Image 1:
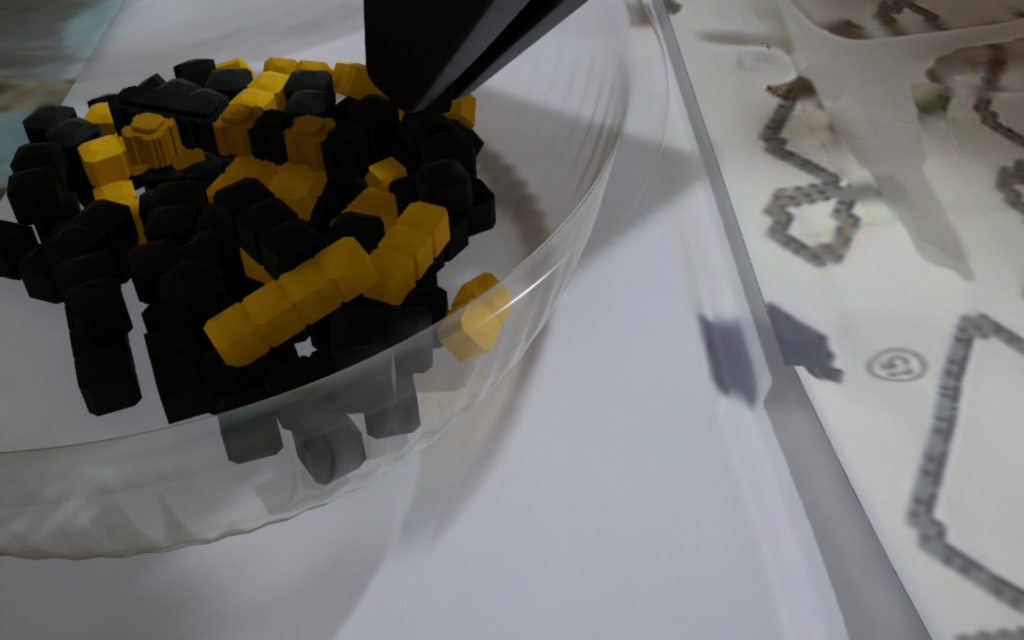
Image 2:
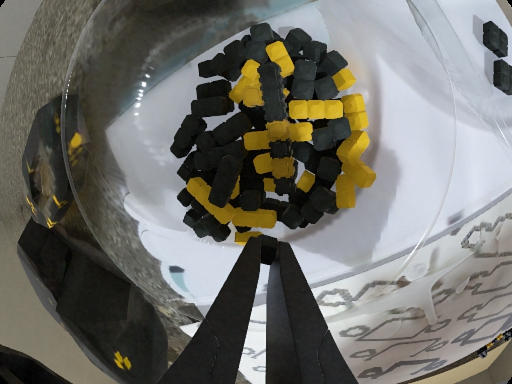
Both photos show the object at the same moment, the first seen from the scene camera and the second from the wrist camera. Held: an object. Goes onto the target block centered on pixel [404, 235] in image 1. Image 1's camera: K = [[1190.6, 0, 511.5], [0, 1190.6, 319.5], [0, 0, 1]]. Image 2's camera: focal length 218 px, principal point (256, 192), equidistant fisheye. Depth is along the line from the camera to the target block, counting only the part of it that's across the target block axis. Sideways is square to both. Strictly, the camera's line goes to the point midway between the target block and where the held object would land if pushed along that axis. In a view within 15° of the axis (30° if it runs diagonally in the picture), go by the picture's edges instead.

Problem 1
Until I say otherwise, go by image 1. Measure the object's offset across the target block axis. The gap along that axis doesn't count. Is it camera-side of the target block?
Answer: No.

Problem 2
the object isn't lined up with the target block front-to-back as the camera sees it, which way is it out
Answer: back, away from the camera

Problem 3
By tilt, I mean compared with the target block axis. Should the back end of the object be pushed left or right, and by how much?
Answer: Left, 11°

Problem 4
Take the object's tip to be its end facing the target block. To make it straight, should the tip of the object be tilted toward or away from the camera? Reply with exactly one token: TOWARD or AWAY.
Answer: AWAY

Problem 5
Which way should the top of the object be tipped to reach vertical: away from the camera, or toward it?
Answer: toward

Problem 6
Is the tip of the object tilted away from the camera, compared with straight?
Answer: No

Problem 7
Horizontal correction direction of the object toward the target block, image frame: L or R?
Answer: L

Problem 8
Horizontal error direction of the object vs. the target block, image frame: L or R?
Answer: R

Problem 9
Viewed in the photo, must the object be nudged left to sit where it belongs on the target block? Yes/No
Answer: Yes
